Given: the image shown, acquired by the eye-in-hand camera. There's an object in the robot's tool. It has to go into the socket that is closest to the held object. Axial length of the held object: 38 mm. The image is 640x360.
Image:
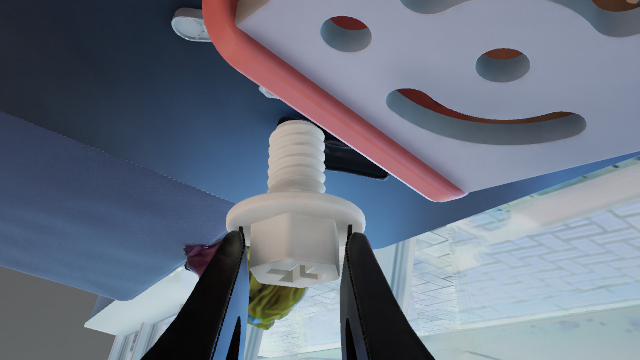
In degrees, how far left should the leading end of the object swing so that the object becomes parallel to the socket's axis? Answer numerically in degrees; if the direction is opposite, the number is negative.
-11
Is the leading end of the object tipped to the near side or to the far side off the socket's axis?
far side
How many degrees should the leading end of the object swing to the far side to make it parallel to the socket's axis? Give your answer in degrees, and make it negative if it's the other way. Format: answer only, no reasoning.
-2
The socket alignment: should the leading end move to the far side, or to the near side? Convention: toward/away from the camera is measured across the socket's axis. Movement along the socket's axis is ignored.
far side
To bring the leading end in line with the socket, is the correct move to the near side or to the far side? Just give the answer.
far side
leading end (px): (298, 131)
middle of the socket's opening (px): (345, 35)
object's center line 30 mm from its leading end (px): (297, 240)
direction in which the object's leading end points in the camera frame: [-0.01, -0.89, 0.46]
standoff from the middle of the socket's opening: 38 mm
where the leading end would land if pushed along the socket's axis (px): (325, 19)
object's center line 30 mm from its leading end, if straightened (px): (273, 238)
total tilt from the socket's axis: 11 degrees
